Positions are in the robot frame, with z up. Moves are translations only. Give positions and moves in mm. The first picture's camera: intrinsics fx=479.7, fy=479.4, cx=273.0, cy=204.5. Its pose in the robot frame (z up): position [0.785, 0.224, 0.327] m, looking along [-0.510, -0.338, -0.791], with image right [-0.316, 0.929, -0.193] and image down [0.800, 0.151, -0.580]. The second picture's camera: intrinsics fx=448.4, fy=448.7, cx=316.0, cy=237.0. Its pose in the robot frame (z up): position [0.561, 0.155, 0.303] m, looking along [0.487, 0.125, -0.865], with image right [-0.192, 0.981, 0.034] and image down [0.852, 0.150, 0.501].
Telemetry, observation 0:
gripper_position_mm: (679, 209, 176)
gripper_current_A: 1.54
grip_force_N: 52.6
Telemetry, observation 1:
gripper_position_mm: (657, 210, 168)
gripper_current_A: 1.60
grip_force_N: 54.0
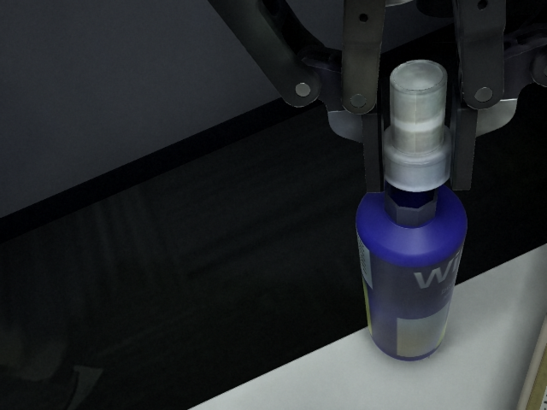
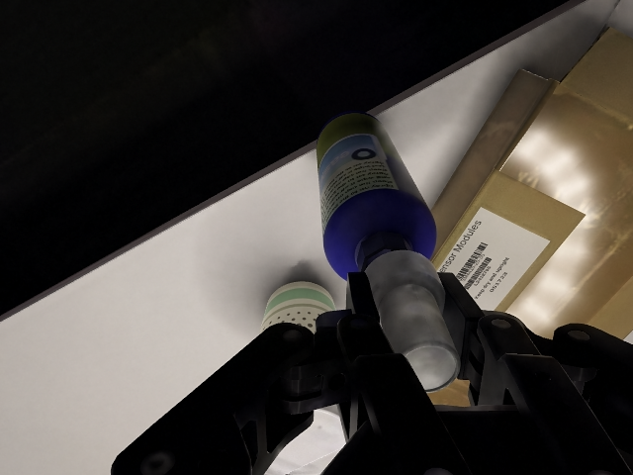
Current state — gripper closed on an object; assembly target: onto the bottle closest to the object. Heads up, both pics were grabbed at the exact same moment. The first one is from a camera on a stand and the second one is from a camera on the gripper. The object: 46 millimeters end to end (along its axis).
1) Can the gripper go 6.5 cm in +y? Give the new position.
(657, 275, 168)
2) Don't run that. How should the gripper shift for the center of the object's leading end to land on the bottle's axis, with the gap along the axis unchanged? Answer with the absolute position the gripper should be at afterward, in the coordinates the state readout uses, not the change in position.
(660, 209, 168)
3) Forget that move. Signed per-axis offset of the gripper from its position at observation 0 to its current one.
(-22, 1, -8)
